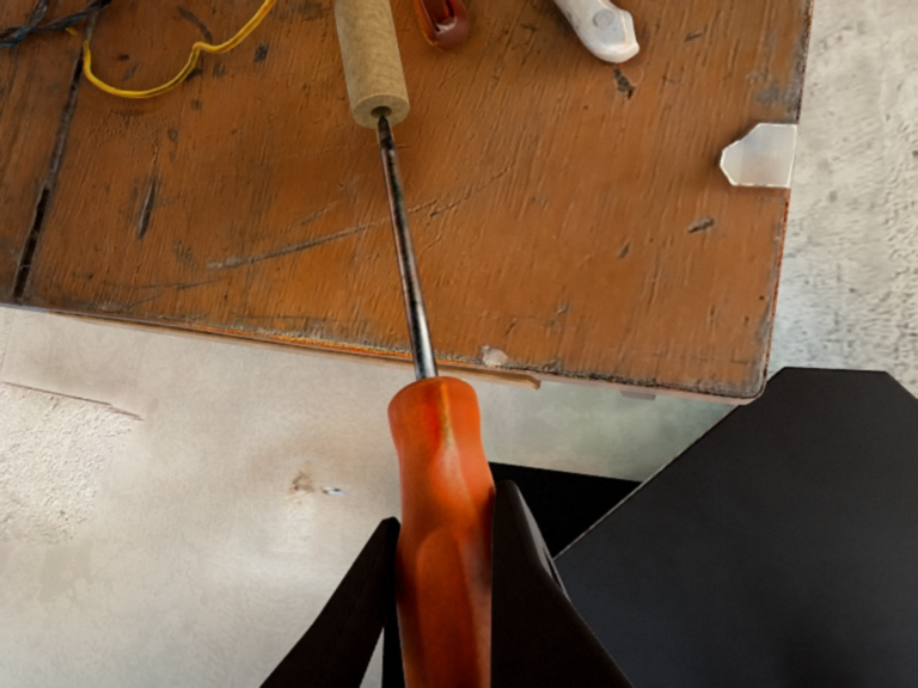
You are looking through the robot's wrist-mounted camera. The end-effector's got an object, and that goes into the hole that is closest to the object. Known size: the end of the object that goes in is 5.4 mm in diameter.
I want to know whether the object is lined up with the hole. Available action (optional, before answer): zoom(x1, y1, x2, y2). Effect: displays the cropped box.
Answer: zoom(330, 90, 450, 210)
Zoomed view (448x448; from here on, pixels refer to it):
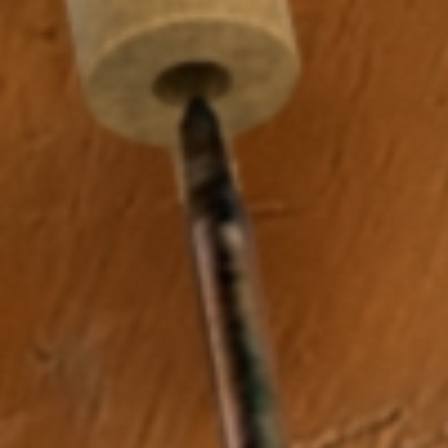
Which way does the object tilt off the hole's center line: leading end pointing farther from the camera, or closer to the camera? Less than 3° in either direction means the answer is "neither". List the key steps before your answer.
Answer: If it were straight, the object would be seen about 57° from end-on
It's seen about 36° from end-on
Its rear end leans 57 - 36 = 21° closer to the camera, so its leading end points farther from the camera
Final answer: Farther
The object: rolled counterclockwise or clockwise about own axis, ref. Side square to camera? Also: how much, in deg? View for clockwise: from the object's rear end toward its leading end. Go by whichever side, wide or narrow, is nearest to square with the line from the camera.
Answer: Unclear from this view: somewhere between 7° clockwise and 22° counterclockwise. A closer look or another angle would help.
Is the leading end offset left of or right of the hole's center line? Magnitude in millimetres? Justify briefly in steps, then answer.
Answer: Leading end at (196, 100), hole at (192, 84)
Gap along the axis ≈ 1.4 mm
Pushed straight in, it lands at (194, 86)
Its miss has a component of 1.4 px right
Scale that way ≈ 11.52 px/mm
Offset = 1.4 / 11.52 = 0.1 mm
Final answer: Right, 0.1 mm
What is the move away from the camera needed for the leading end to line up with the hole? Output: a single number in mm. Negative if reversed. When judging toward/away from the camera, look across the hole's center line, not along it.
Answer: -0.2
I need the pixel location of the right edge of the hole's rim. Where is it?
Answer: (232, 78)
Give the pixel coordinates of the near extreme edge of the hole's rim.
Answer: (188, 61)
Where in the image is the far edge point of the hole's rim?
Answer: (196, 107)
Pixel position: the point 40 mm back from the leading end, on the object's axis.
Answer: (252, 415)
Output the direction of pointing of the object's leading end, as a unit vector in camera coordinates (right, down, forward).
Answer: [-0.17, -0.81, 0.56]
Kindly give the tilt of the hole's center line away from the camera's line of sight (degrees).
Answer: 57°
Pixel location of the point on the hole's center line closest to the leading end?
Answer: (195, 99)
